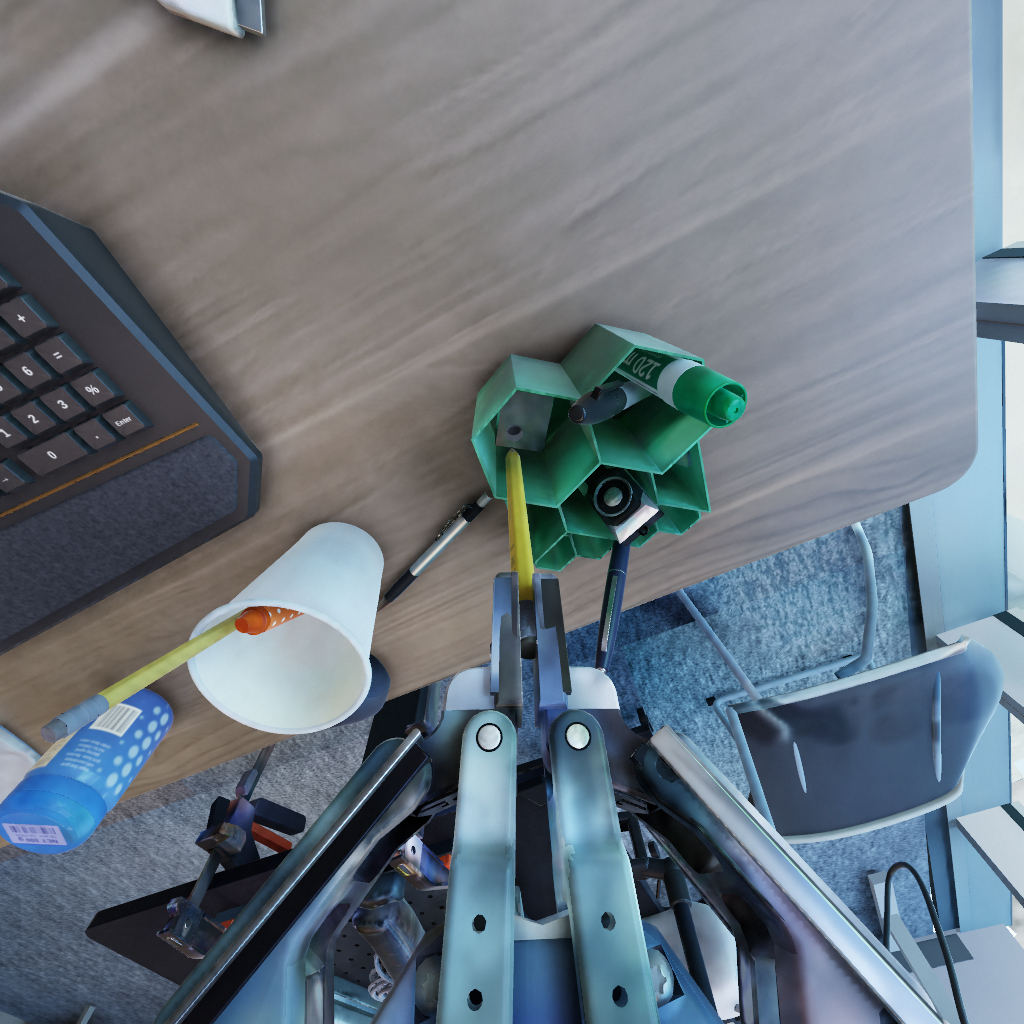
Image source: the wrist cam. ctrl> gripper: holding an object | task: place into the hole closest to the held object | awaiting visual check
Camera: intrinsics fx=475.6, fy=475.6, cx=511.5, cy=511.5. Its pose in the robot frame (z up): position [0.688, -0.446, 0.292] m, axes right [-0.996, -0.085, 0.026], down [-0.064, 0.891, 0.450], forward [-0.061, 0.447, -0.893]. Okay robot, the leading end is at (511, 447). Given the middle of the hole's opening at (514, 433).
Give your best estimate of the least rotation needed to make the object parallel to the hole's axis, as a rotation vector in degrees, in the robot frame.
[1, 0, 0]

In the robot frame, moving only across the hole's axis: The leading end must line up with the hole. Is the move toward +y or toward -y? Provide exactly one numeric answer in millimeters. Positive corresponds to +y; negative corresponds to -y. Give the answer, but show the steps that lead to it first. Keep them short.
Move to the right ≈ 2.0 mm, along [-0.99, -0.17, 0.00]
Move further from the camera ≈ -3.6 mm, along [-0.17, 0.99, 0.00]
y: 2.0 × -0.17 + -3.6 × 0.99 = -3.9 mm
Answer: -3.9

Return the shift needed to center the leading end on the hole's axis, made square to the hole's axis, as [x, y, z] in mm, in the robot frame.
[-1.3, -3.9, 0.0]

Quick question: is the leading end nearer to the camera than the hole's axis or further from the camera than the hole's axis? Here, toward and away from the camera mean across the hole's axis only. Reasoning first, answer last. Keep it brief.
Leading end at (511, 447), hole at (514, 433)
Gap along the axis ≈ 12.9 mm
Pushed straight in, it lands at (511, 439)
Its miss has a component of 6.2 px further from the camera
Scale that way ≈ 1.73 px/mm
Offset = 6.2 / 1.73 = 3.6 mm
Answer: Further

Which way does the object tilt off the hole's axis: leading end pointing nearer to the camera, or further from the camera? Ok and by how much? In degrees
Nearer, 1°

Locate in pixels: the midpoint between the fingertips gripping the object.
(524, 588)

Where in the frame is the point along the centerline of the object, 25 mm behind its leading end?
(513, 464)

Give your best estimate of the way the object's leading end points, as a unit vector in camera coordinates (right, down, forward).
[-0.03, -0.46, 0.89]

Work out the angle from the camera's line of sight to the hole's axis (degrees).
17°
